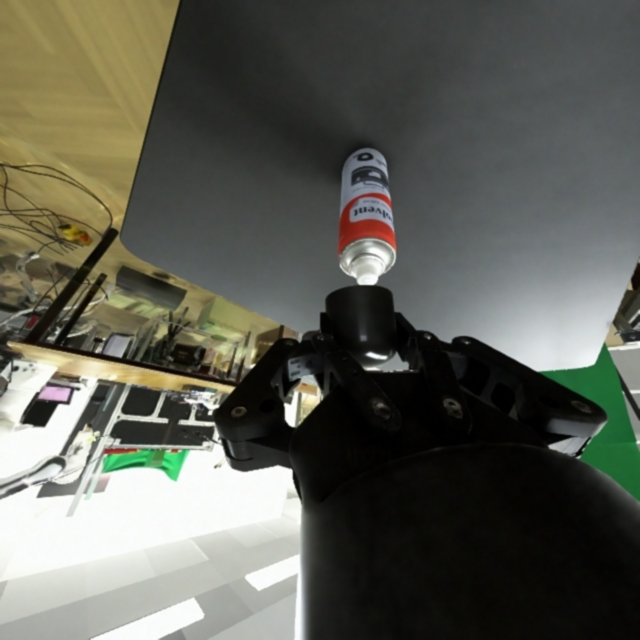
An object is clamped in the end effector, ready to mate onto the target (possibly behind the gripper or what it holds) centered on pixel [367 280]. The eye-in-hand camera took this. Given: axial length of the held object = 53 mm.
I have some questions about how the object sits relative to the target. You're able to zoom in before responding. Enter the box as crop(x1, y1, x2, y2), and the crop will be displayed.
crop(270, 210, 440, 380)
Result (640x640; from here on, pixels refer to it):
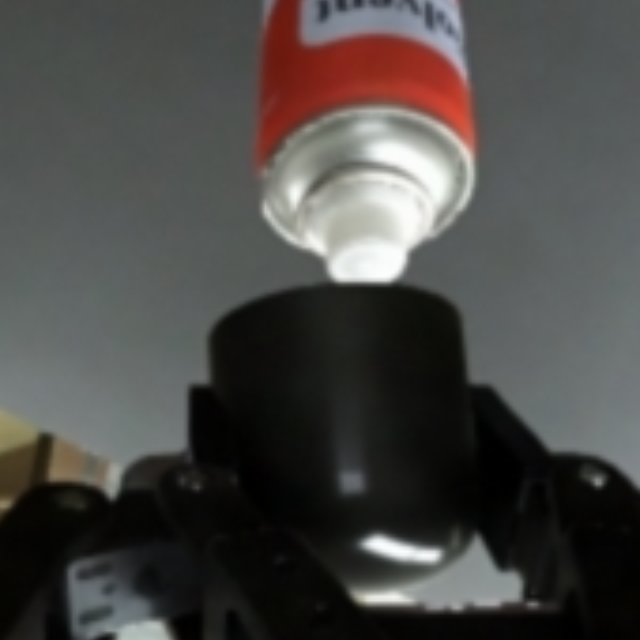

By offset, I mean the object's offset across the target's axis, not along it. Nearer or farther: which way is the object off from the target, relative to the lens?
Nearer

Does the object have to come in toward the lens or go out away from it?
out

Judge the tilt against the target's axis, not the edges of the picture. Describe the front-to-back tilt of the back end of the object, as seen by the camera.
Leaning away from the camera

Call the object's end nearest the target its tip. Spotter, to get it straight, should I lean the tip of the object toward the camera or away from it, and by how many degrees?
Away from the camera, 10.7°

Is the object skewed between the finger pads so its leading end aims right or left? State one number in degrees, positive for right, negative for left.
0.0

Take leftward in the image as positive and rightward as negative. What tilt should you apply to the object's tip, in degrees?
-3.1°

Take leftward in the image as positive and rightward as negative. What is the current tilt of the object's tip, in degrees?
3.1°

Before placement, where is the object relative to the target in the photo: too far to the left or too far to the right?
It's too far to the left.

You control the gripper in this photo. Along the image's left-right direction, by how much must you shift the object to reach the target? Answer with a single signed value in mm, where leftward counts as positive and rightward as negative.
-7.4 mm

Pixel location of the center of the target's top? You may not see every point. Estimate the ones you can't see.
(365, 266)

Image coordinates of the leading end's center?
(331, 336)

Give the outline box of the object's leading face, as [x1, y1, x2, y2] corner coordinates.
[208, 280, 461, 378]

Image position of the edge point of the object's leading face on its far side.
(333, 378)

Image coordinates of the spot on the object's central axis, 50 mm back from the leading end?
(348, 578)

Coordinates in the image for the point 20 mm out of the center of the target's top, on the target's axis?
(367, 340)

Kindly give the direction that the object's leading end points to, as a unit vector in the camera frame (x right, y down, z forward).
[-0.01, -0.95, 0.30]

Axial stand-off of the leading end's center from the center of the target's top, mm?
23.1 mm

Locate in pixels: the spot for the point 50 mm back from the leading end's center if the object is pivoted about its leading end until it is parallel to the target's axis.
(332, 568)

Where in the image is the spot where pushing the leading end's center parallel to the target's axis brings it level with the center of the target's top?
(331, 249)
